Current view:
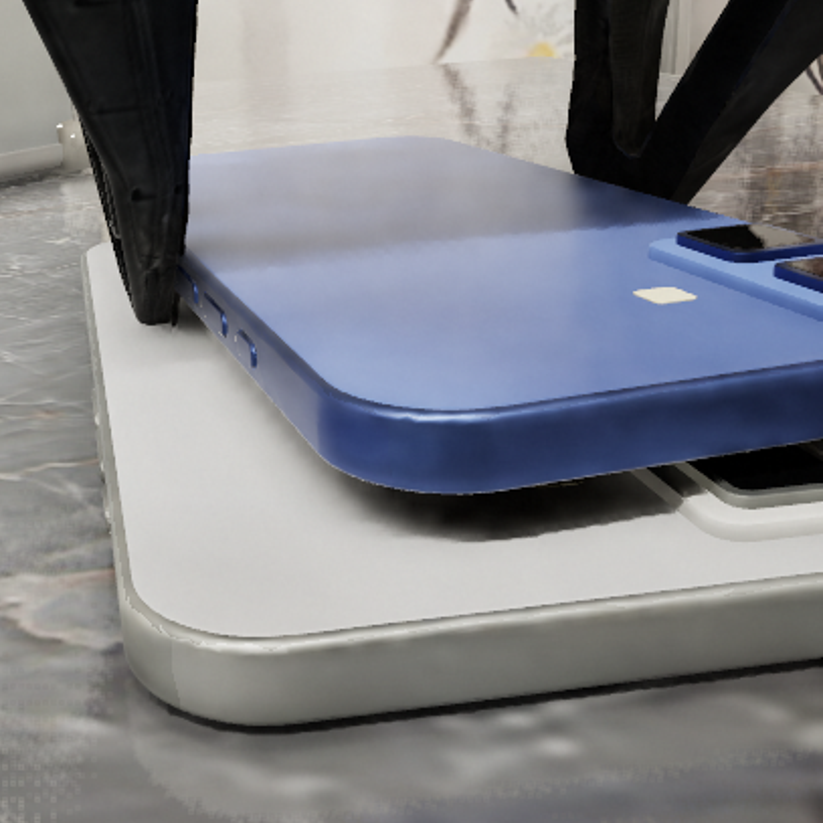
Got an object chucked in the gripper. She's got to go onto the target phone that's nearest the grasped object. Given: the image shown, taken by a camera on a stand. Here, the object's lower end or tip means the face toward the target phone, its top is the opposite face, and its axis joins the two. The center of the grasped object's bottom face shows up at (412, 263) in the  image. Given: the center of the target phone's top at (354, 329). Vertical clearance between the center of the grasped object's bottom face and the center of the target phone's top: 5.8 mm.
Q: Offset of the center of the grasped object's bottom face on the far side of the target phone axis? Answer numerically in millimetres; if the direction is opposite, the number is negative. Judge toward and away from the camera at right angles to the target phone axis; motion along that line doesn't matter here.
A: 13.2

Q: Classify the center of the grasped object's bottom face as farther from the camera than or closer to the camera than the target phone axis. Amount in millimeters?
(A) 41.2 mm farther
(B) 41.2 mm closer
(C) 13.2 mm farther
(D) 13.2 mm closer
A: C

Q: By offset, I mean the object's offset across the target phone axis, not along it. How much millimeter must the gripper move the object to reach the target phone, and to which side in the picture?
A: 8.4 mm to the left

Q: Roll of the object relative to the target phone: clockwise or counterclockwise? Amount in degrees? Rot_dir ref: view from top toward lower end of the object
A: 6 degrees counterclockwise

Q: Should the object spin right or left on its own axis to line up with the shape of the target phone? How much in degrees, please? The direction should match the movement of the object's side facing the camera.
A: 6 degrees left

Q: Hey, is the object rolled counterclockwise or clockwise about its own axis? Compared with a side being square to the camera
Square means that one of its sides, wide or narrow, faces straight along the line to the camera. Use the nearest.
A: counterclockwise

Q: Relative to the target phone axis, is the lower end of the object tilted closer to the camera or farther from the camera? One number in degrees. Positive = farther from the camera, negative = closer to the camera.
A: 0

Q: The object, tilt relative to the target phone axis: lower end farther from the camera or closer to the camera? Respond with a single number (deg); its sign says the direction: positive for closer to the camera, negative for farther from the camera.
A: 0
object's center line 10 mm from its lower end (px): (411, 195)
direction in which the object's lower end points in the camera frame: [0.06, 0.97, 0.22]
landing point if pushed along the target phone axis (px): (413, 301)
